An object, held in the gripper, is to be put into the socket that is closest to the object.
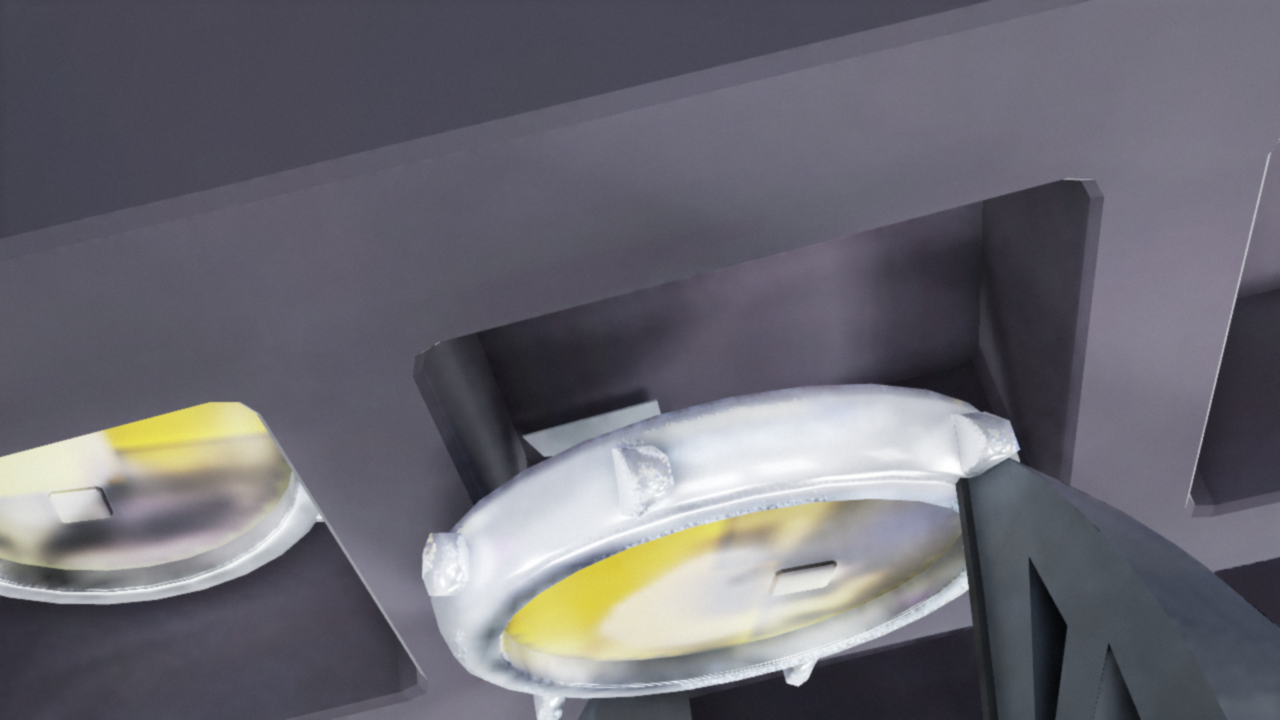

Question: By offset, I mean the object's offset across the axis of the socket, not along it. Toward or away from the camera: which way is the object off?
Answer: Toward the camera
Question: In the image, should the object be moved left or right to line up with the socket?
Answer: Right
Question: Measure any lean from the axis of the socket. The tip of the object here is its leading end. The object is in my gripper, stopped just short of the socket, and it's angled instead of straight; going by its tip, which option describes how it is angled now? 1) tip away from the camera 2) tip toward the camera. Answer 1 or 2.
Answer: 2
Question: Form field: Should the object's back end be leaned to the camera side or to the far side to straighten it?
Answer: The back end should be leaned 11° to the camera side.
